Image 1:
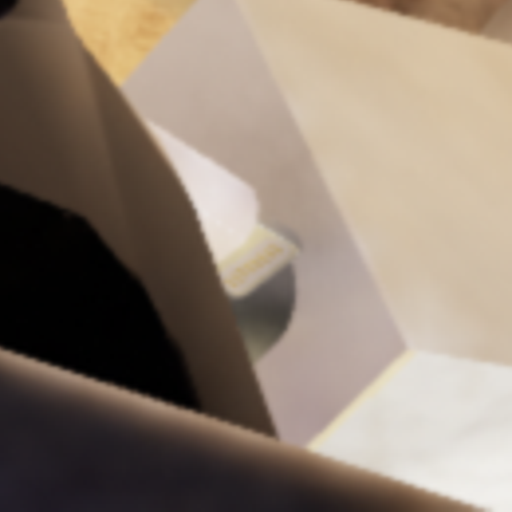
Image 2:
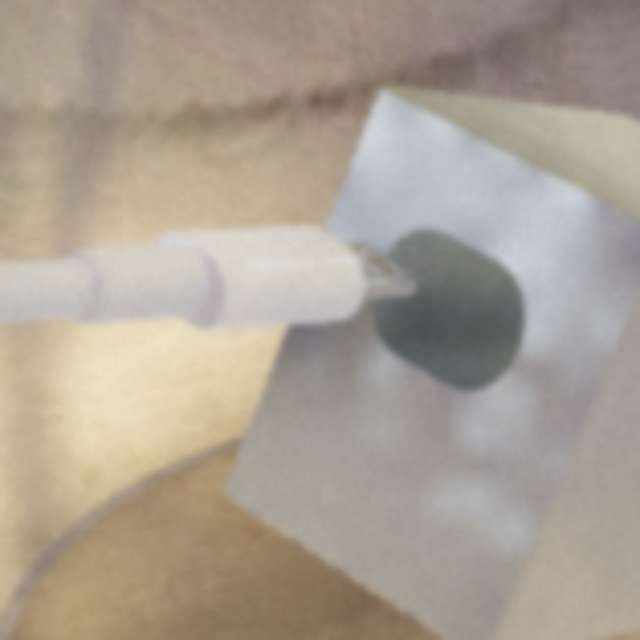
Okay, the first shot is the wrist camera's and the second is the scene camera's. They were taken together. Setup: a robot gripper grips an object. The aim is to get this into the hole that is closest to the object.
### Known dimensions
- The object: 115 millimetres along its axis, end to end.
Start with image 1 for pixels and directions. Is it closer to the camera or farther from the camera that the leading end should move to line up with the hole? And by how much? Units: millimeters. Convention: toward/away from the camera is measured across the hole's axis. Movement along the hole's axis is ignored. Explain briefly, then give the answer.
Image 1: leading end at (271, 270), hole at (230, 303)
Image 2: leading end at (393, 268), hole at (446, 309)
Let g be the gap along the axis, d the offset away from image 1's camera, and s the offset downward in image 1
s ≈ -2.8 mm
In image 1 it looks -2.5 mm out along the axis: 0.73 g + 0.69 d + 0.01 s = -2.5
In image 2 it looks -3.0 mm across the axis (down is positive): 0.94 d - 0.35 s = -3.0
Solving: g = 0.6 mm, d = -4.2 mm
Answer: Farther, 4.2 mm
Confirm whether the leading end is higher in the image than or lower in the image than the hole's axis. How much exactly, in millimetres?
Higher, 2.8 mm
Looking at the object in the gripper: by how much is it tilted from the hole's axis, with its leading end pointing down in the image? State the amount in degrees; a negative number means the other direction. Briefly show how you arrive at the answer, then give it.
Leading end at (271, 270)
10 mm back along its center line: (179, 212)
If it were straight, that would be at (164, 249)
The difference has a component of 39.2 px up in the image
At about 15.22 px/mm, that's 39.2 / 15.22 = 2.6 mm
Its rear end leans asin(2.6 / 10) = 15° that way, so its leading end points down in the image
Answer: 15
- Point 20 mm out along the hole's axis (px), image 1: (11, 265)
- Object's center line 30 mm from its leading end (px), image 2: (58, 283)
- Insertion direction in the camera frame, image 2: [0.58, 0.04, 0.81]
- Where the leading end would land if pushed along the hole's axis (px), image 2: (397, 268)
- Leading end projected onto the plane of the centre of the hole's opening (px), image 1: (277, 271)
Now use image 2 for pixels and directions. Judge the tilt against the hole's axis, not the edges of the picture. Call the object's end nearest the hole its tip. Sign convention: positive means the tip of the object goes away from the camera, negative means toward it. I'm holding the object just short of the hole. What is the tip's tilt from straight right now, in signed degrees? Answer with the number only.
-15
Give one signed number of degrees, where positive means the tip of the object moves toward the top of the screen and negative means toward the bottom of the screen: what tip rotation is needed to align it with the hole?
-2
